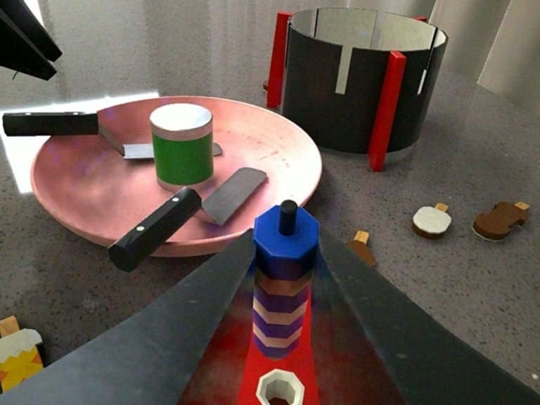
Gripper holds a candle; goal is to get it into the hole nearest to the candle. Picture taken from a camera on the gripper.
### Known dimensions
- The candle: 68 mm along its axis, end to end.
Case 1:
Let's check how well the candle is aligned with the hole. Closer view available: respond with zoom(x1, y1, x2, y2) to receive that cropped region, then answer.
zoom(200, 215, 390, 405)
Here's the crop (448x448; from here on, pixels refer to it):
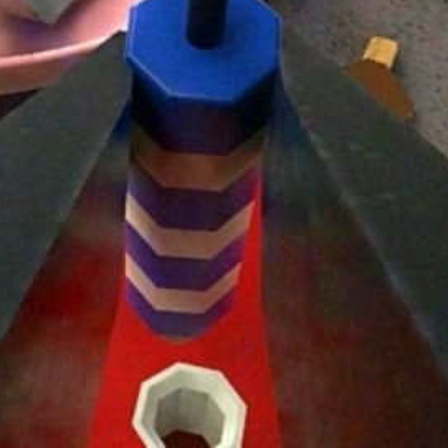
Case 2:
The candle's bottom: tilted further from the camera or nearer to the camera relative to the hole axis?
Further
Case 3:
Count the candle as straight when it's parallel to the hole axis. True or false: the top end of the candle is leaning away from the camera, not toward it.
False
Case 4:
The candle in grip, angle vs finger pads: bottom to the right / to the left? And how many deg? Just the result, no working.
0 deg
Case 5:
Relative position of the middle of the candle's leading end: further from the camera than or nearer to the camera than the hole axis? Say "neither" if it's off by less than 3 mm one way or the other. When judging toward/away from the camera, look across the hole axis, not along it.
Further
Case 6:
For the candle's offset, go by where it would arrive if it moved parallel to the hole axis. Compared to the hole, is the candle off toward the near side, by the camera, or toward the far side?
Toward the far side, 3.8 mm.
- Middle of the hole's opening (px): (190, 415)
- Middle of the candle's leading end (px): (176, 320)
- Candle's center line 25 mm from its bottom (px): (184, 233)
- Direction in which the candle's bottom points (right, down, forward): [-0.03, 0.63, 0.78]
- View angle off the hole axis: 30 deg
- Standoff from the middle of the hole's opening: 14.1 mm
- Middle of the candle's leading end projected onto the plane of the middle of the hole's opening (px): (169, 384)
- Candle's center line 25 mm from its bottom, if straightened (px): (192, 182)
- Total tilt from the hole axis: 15 deg
